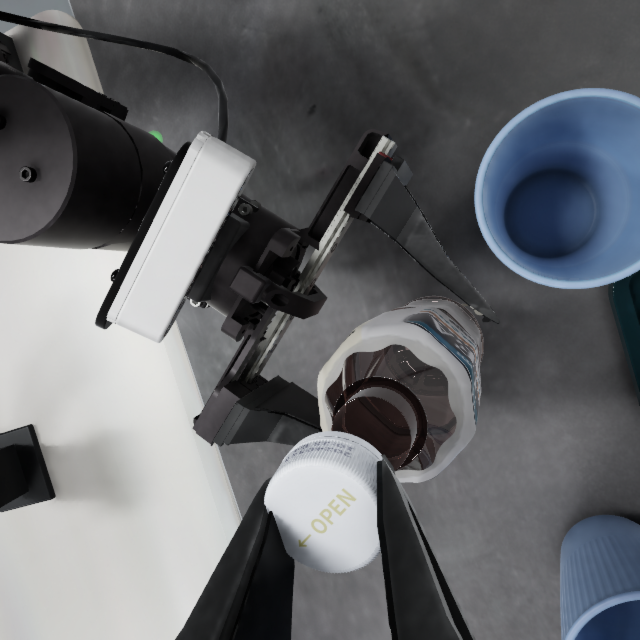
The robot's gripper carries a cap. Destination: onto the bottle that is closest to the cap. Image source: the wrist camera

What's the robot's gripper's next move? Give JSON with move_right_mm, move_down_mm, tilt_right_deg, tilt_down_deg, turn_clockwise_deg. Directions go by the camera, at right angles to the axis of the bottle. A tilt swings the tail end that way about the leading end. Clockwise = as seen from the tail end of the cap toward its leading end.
{"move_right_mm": 2.9, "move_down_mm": -5.0, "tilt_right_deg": -1, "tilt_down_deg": -9, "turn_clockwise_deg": 0}
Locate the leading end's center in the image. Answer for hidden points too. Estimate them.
(338,484)
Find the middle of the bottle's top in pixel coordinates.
(370,436)
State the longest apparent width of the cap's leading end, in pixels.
119 px
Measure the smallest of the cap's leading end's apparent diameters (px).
100 px
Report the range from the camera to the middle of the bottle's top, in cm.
16.4 cm
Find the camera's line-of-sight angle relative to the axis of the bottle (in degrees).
21 deg
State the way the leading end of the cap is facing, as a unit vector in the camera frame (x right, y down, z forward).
[0.27, -0.24, 0.93]
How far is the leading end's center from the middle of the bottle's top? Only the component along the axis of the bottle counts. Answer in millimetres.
25.5 mm
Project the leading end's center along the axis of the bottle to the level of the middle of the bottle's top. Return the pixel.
(360,452)
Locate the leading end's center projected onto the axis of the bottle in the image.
(349,466)
